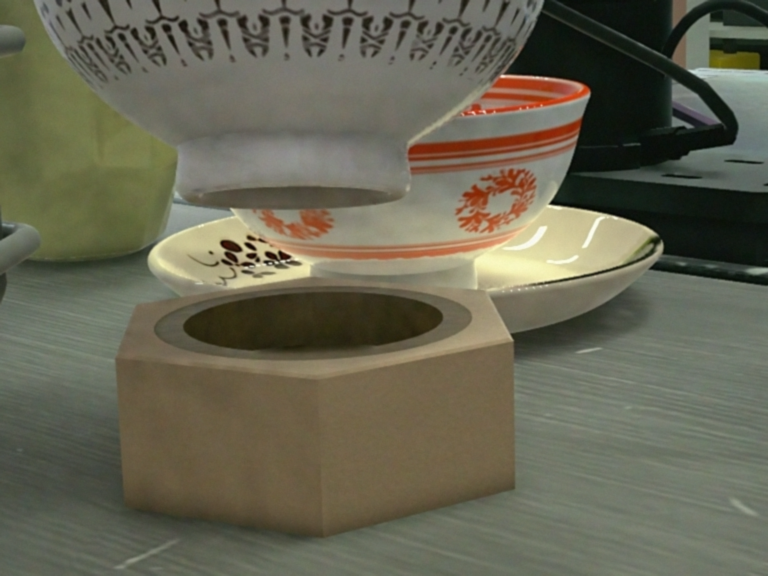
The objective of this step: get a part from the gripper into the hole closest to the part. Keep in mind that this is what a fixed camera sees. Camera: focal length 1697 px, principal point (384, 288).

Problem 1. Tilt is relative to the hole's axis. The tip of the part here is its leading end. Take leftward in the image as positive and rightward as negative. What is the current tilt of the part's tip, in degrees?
2°
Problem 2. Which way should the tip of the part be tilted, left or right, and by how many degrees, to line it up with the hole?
Right, 2 degrees
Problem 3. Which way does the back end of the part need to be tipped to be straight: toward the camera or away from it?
The back end needs to be tipped toward the camera.
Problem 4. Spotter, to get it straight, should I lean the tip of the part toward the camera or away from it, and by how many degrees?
Away from the camera, 15°
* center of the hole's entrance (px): (313, 319)
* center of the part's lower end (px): (293, 198)
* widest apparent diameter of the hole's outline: 260 px
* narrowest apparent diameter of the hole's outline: 60 px
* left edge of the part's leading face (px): (177, 200)
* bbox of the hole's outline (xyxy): [182, 291, 442, 352]
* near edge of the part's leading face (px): (293, 185)
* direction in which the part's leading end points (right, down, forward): [0.01, 1.00, -0.06]
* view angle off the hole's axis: 77°
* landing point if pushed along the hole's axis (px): (298, 321)
